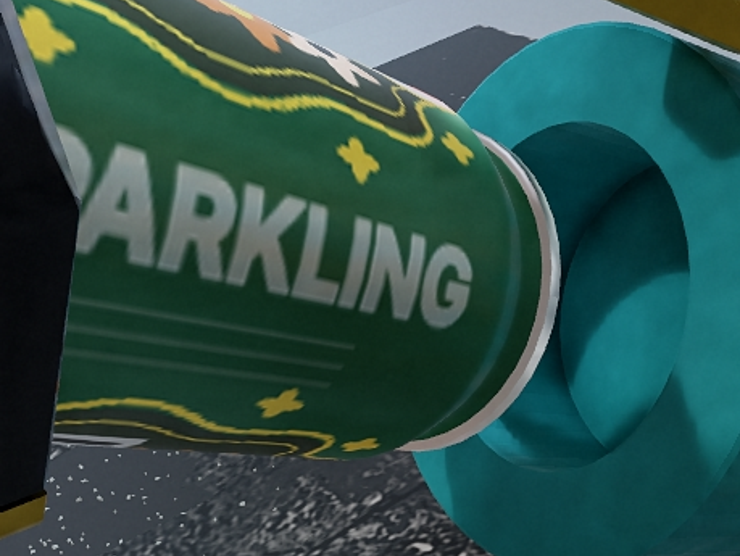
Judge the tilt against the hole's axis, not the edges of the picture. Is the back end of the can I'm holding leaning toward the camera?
Yes.

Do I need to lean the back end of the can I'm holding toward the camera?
No.

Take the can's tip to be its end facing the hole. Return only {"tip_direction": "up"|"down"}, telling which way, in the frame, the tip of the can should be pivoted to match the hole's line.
{"tip_direction": "up"}

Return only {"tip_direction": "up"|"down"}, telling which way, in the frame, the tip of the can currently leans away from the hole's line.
{"tip_direction": "down"}

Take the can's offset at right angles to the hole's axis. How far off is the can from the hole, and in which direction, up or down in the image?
1.9 mm down

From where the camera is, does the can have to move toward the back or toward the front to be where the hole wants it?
front

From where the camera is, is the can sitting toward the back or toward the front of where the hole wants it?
back

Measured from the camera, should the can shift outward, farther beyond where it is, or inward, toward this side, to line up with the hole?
Inward
